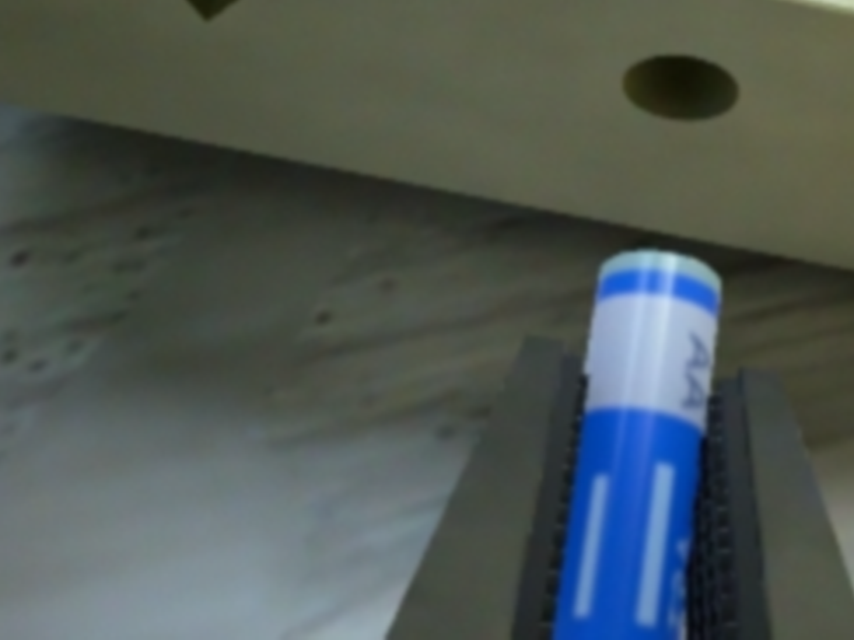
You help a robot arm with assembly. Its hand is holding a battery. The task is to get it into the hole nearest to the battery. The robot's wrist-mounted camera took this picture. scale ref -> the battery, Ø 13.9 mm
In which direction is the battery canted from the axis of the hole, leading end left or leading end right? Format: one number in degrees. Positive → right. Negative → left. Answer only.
+1
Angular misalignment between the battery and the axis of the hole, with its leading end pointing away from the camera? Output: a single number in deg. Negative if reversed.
-4
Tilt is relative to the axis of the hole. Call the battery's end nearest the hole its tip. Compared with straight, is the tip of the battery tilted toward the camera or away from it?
The tip is tilted 4° toward the camera.
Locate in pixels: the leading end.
(661, 274)
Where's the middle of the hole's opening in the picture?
(680, 88)
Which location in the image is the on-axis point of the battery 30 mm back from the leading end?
(625, 540)
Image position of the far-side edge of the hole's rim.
(677, 120)
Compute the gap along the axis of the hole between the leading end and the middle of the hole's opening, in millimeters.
26.0 mm
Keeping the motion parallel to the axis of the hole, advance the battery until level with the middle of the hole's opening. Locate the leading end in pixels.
(682, 87)
